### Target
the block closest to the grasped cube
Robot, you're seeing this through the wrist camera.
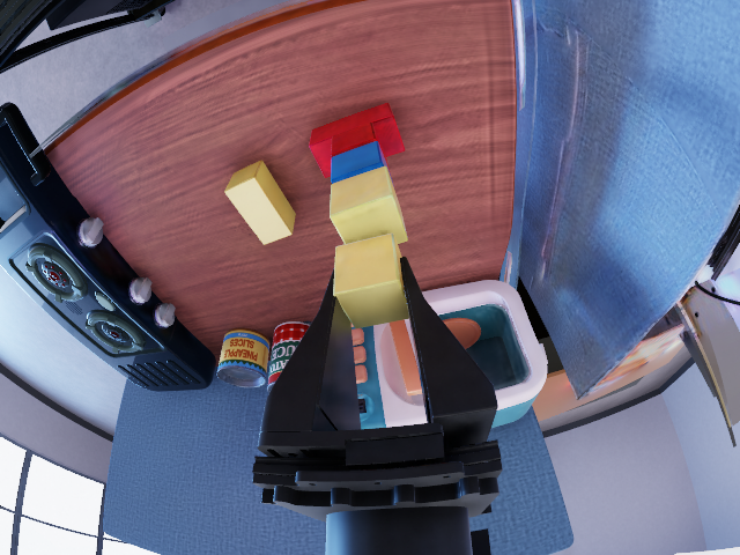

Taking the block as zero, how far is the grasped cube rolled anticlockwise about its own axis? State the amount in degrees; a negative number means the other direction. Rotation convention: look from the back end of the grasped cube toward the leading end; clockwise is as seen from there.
-2

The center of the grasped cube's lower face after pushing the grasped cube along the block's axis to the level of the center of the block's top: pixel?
(372, 254)

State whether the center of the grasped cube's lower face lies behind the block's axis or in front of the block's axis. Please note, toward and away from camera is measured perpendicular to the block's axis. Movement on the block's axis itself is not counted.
Behind

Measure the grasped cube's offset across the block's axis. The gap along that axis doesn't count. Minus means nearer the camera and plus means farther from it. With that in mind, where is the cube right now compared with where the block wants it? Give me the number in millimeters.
+17 mm

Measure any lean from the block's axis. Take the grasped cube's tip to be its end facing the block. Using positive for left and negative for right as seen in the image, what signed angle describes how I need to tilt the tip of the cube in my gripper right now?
2°

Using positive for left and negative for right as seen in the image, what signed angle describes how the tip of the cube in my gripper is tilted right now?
-2°

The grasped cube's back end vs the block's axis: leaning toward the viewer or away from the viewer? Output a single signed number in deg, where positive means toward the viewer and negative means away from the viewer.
-2

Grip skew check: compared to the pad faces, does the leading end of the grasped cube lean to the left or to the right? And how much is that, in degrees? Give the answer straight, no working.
0°

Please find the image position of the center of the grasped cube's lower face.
(372, 259)

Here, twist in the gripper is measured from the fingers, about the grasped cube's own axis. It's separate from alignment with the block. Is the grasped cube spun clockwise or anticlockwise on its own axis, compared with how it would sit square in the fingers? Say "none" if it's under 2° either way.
Anticlockwise

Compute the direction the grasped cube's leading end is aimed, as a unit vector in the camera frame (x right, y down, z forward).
[-0.03, -0.76, 0.65]

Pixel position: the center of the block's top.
(370, 228)

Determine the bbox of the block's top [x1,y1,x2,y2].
[327, 194, 409, 258]
